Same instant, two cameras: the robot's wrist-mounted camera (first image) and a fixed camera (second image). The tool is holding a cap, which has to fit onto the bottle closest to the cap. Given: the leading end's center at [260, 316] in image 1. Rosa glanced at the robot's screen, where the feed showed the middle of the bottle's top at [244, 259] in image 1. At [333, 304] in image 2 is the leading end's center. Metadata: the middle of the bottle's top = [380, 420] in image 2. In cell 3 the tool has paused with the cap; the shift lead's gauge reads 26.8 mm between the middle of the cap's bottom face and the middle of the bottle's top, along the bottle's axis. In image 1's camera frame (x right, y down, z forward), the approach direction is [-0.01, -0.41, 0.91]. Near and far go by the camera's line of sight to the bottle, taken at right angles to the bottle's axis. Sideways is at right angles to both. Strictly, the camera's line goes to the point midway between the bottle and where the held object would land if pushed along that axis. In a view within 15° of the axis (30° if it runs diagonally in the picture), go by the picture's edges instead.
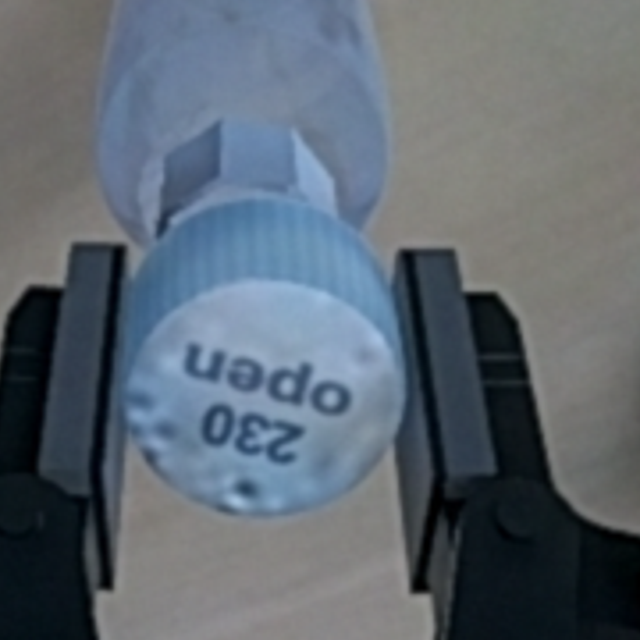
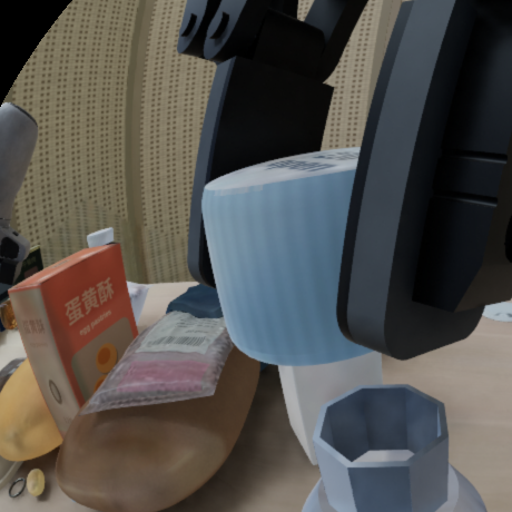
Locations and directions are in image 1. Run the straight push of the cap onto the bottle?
No. Swing the cap's back end 7° further from the camera, pivoting on its leading end. Move the cap 2.0 mm to the left and 7.8 mm further from the camera. Then slide it straight on.
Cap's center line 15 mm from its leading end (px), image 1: [262, 373]
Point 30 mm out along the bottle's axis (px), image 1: [245, 381]
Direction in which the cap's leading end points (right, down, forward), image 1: [-0.02, -0.30, 0.95]
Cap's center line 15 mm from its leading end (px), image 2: [320, 210]
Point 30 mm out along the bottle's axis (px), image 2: [373, 273]
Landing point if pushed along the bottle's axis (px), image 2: [348, 438]
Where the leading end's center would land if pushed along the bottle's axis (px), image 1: [256, 212]
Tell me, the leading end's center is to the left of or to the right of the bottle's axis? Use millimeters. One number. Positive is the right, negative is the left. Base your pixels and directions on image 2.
-6.8
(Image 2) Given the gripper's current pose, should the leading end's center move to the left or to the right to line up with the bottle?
Right
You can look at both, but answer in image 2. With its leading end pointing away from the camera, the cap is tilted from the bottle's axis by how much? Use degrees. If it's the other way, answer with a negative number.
5
